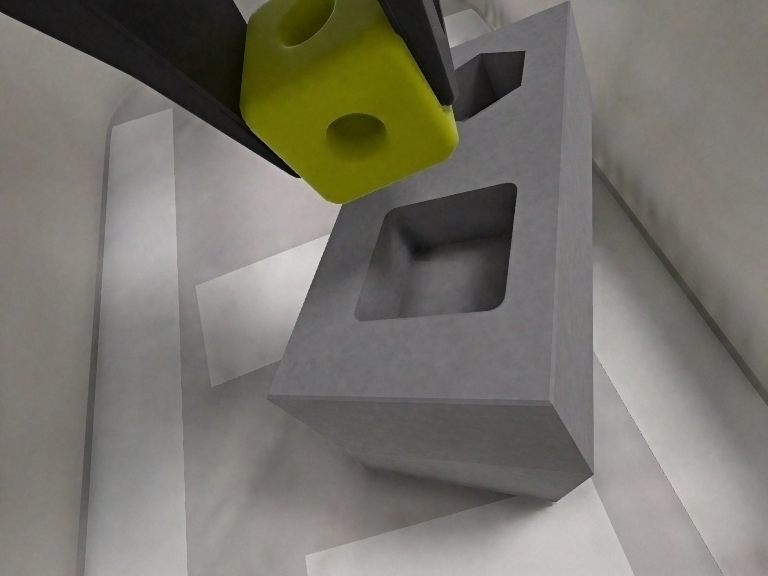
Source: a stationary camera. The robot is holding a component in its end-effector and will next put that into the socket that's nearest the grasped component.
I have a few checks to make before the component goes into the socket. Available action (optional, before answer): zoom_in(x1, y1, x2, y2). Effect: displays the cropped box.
zoom_in(190, 0, 630, 440)
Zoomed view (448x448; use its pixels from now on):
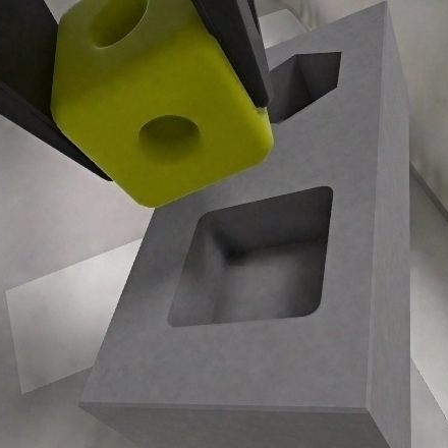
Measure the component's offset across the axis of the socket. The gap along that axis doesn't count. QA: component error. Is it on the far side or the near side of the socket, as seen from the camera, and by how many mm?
Far side, 20.9 mm
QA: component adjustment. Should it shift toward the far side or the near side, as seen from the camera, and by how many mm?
Near side, 20.9 mm
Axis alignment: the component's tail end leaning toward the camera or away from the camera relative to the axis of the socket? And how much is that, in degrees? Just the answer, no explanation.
12° toward
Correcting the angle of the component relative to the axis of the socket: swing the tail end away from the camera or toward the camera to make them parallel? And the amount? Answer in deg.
12° away
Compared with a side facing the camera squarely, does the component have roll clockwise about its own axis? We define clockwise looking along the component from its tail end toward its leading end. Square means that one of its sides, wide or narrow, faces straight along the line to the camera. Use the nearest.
yes
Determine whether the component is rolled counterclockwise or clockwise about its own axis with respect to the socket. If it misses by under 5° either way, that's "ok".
counterclockwise
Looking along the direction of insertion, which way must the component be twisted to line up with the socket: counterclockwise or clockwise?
clockwise
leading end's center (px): (202, 137)
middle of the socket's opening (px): (249, 255)
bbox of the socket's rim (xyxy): [163, 183, 334, 328]
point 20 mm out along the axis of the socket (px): (209, 193)
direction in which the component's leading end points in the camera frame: [0.47, 0.39, 0.79]
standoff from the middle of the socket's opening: 20.4 mm
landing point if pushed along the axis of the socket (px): (239, 199)
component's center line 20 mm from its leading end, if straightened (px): (156, 60)
